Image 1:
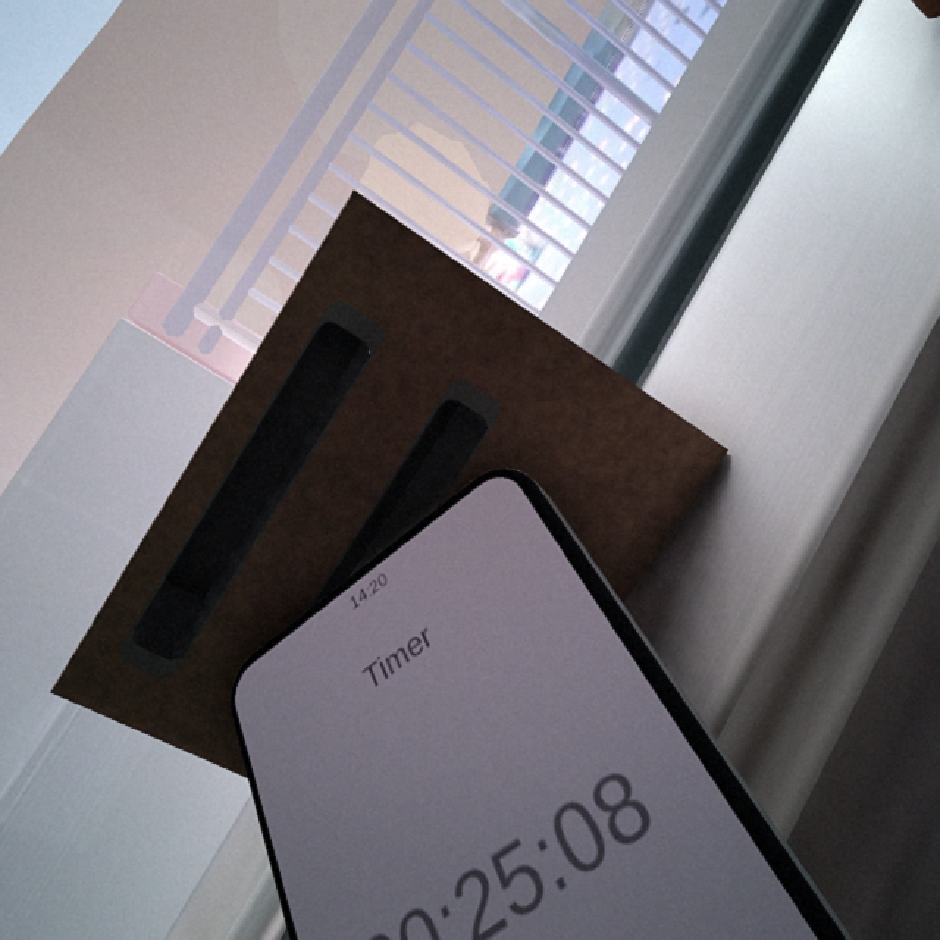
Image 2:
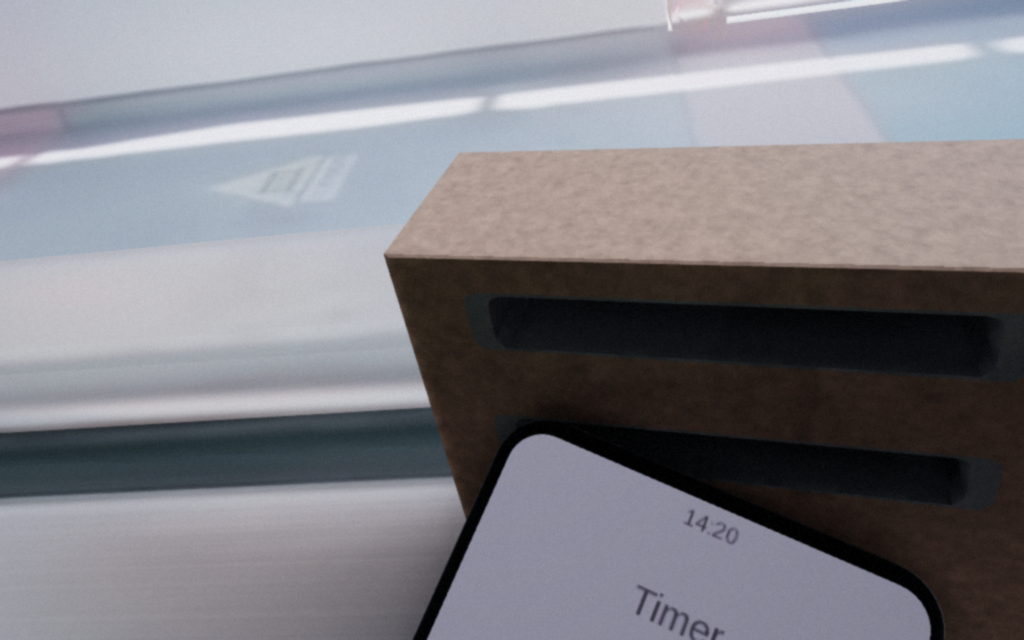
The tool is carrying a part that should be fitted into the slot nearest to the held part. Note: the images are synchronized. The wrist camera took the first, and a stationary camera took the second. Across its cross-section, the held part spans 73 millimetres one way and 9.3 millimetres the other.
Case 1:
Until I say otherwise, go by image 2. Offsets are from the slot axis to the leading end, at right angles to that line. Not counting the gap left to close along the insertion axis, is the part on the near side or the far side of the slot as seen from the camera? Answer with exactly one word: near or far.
near

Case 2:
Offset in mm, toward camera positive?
0.6 mm

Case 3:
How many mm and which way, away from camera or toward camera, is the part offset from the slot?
0.6 mm toward the camera.

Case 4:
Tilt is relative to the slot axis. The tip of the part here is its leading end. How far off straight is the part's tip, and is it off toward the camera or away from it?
33°, toward the camera

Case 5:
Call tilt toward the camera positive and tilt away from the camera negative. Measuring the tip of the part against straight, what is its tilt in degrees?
+33°

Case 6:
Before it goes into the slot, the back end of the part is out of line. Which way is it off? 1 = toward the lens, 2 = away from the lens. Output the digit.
2

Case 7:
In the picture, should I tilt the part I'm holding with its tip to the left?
Yes

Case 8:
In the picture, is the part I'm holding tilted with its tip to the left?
No

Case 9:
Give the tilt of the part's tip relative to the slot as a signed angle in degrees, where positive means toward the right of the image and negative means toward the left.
+13°
